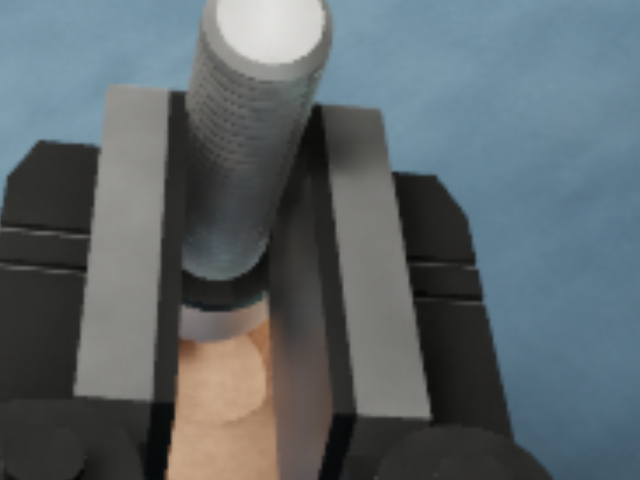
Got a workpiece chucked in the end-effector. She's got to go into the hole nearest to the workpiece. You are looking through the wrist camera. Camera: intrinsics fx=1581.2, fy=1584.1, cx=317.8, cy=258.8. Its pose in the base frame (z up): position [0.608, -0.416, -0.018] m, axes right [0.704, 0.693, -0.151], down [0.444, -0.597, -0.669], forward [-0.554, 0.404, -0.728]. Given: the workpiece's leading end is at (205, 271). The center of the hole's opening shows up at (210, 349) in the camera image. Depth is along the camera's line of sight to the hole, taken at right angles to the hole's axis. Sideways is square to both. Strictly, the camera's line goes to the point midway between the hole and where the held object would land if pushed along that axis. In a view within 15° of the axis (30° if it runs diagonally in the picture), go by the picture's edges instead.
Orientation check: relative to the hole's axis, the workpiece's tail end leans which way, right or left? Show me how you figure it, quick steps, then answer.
Leading end at (205, 271)
30 mm back along its center line: (239, 137)
If it were straight, that would be at (259, 142)
The difference has a component of 20.1 px left
At about 12.03 px/mm, that's 20.1 / 12.03 = 1.7 mm
Its tail end leans asin(1.7 / 30) = 3° that way, so its leading end points right
Answer: Left

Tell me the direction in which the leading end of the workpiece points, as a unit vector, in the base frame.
[-0.45, 0.03, -0.89]

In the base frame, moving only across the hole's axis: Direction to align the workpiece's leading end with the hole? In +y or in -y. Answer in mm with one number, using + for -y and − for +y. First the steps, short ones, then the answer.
Move right ≈ 3.9 mm, along [0.80, 0.40, -0.45]
Move away from the camera ≈ 0.3 mm, along [-0.35, 0.91, 0.20]
y: 3.9 × 0.4 + 0.3 × 0.91 = 1.8 mm
Answer: -1.8

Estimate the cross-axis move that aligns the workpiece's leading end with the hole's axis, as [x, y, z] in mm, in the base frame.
[3.0, 1.8, -1.7]

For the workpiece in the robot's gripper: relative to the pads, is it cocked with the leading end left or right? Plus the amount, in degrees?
0°

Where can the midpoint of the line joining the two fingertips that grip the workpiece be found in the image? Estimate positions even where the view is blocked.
(231, 233)

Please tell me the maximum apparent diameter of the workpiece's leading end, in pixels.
158 px

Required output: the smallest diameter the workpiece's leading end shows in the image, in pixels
145 px

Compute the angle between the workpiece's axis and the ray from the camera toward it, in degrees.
22°

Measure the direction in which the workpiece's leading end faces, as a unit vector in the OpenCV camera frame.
[-0.16, 0.38, 0.91]

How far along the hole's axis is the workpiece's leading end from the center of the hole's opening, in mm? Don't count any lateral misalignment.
20.8 mm

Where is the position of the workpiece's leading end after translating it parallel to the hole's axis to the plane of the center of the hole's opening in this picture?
(178, 337)

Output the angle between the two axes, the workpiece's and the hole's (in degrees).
3°
